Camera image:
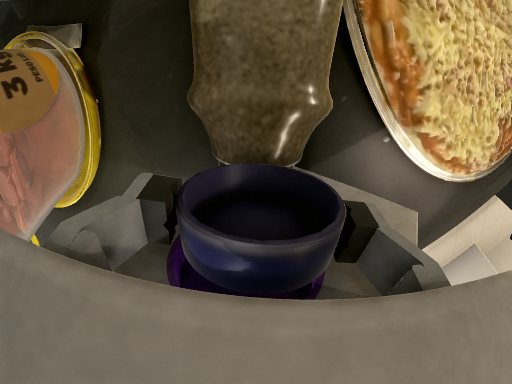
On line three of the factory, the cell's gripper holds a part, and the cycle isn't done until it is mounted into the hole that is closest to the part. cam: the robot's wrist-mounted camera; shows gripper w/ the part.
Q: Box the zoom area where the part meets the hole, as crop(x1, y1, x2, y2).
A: crop(90, 104, 370, 384)
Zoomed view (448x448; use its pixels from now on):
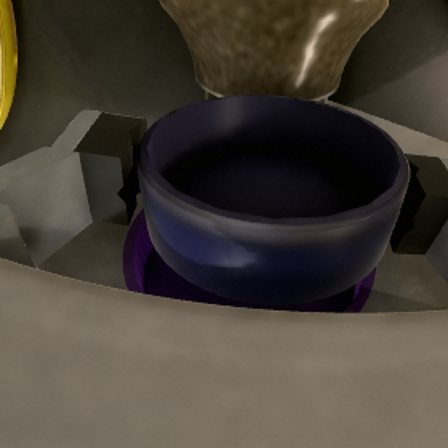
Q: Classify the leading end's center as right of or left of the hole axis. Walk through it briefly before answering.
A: Leading end at (268, 214), hole at (249, 242)
Gap along the axis ≈ 11.2 mm
Pushed straight in, it lands at (266, 245)
Its miss has a component of 17.3 px right
Scale that way ≈ 3.88 px/mm
Offset = 17.3 / 3.88 = 4.5 mm
Final answer: Right
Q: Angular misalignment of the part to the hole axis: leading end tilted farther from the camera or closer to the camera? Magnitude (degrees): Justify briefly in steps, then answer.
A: If it were straight, the part would be seen about 45° from end-on
It's seen about 52° from end-on
Its tail end leans 52 - 45 = 7° farther from the camera, so its leading end points closer to the camera
Final answer: Closer, 7 degrees
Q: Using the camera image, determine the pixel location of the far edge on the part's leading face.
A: (268, 157)
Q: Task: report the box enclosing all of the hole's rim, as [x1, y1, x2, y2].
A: [134, 171, 365, 349]
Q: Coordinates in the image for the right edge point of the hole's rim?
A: (363, 244)
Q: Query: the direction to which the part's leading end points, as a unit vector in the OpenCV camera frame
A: [-0.06, 0.89, 0.45]
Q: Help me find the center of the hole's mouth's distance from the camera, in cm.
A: 9.4 cm
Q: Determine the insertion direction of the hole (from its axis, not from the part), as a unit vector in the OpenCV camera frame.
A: [-0.04, 0.84, 0.54]
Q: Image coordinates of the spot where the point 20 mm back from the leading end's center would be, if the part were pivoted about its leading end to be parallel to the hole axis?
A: (273, 144)
